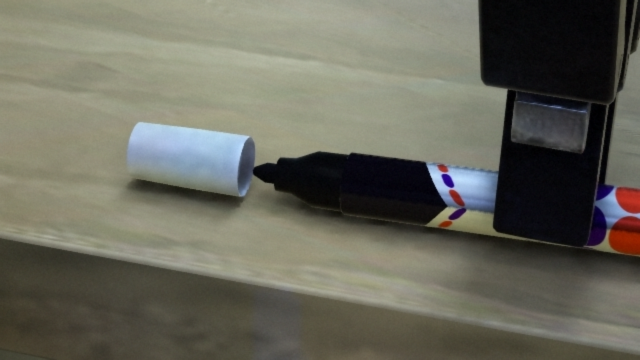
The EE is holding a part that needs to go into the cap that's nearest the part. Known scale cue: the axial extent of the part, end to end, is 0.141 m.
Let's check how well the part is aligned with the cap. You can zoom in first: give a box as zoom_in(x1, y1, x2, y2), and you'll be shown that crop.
zoom_in(200, 100, 360, 260)
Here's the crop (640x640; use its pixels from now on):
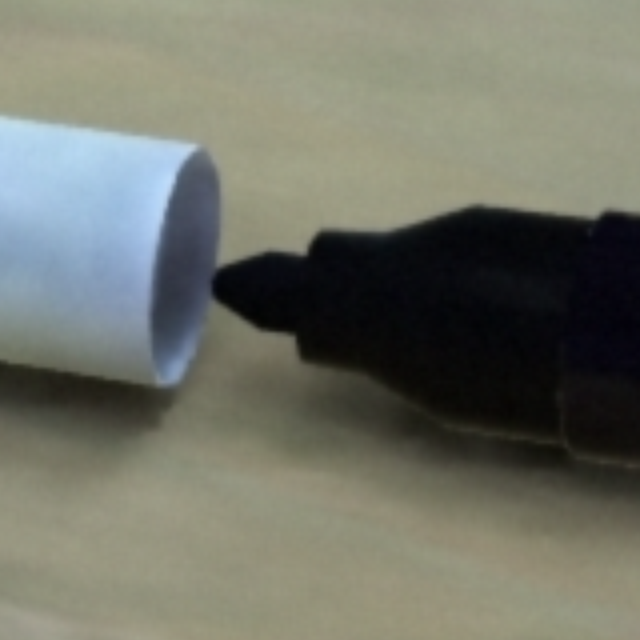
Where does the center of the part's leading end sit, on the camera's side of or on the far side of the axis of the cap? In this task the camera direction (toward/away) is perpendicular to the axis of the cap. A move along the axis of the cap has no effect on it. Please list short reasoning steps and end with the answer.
Leading end at (211, 282), cap at (185, 266)
Gap along the axis ≈ 0.9 mm
Pushed straight in, it lands at (196, 280)
Its miss has a component of 12.7 px away from the camera
Scale that way ≈ 4.34 px/mm
Offset = 12.7 / 4.34 = 2.9 mm
Answer: Far side
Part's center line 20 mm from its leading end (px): (537, 326)
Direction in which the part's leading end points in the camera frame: [-0.96, -0.13, 0.23]
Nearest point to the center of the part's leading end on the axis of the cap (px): (200, 269)
